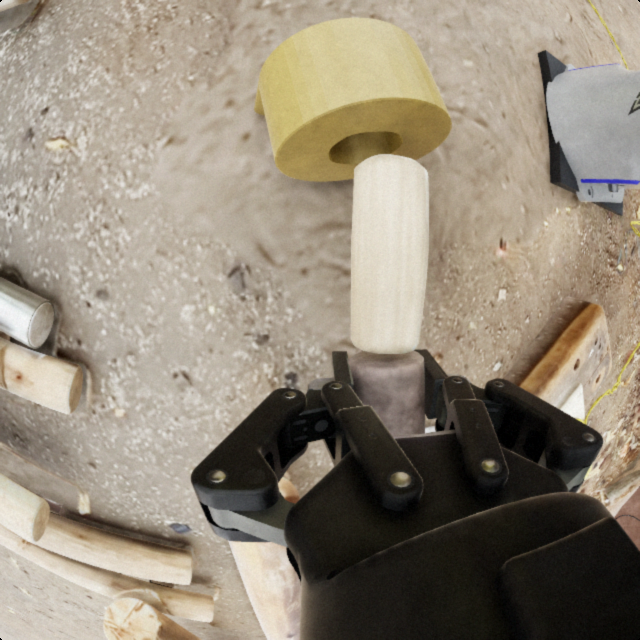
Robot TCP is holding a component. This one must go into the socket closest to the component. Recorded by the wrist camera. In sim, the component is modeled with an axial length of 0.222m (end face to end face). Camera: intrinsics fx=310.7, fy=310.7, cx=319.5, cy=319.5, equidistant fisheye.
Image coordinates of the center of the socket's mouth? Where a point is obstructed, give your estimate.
[365, 148]
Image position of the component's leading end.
[388, 164]
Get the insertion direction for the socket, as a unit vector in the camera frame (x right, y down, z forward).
[-0.22, -0.97, -0.09]
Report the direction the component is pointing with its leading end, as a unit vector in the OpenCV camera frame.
[0.00, -0.99, -0.11]
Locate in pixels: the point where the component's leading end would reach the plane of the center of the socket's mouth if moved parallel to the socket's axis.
[381, 142]
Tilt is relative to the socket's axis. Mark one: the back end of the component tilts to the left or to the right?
left
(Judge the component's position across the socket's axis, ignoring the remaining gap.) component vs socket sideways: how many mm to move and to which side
9.0 mm, left
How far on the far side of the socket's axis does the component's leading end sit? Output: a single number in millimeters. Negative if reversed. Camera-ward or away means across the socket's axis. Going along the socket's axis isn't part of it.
-3.2
